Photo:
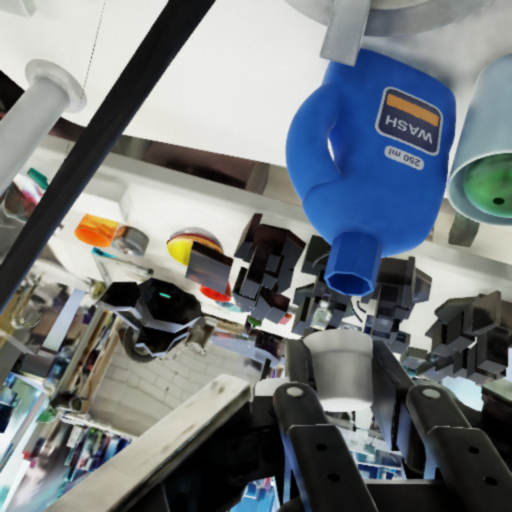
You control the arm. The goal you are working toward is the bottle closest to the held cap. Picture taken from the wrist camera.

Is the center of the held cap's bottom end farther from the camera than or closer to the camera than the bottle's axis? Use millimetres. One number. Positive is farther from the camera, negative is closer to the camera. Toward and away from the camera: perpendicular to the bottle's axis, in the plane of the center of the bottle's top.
0.1
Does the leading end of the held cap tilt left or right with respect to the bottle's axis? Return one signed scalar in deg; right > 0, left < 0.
-15
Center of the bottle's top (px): (348, 284)
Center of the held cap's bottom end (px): (336, 341)
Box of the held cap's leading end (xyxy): [302, 328, 372, 353]
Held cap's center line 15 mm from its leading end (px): (339, 382)
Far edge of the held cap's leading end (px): (334, 353)
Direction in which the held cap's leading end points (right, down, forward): [0.03, -0.85, 0.52]
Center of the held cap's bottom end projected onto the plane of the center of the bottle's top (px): (349, 284)
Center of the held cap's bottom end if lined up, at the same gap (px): (336, 341)
